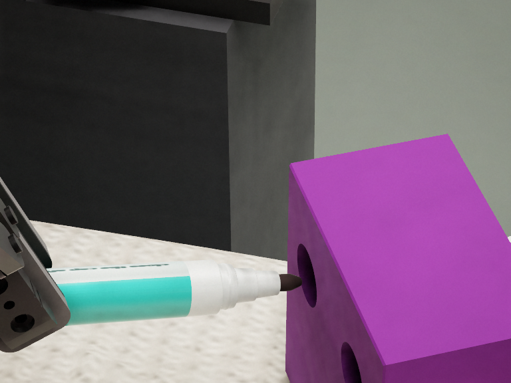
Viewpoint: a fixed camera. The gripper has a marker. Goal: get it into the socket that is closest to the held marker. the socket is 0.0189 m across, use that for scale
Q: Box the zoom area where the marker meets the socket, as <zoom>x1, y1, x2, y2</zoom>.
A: <zoom>140, 143, 380, 383</zoom>
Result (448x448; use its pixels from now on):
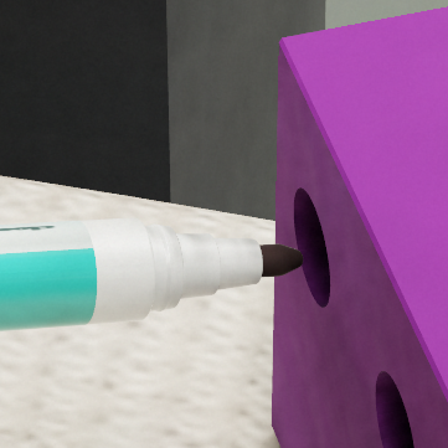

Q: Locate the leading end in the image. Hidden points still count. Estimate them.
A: (301,258)

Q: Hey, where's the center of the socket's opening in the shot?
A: (311,247)

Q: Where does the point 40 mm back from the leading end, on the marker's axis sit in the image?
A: (56,274)

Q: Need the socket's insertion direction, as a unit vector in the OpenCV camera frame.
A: [0.96, -0.18, 0.21]

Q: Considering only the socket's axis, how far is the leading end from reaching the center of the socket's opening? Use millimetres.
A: 2 mm

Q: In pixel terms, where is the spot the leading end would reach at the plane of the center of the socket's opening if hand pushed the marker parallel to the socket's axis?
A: (311,256)

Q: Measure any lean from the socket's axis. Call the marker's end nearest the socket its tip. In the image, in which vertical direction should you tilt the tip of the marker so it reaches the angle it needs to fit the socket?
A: Up

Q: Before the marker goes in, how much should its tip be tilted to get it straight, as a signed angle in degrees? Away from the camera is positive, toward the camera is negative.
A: -8°

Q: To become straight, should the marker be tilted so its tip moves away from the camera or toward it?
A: It should be tilted so its tip moves toward the camera.

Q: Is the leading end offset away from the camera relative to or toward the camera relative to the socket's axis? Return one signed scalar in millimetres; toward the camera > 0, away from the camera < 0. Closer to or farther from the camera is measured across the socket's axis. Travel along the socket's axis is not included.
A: -1
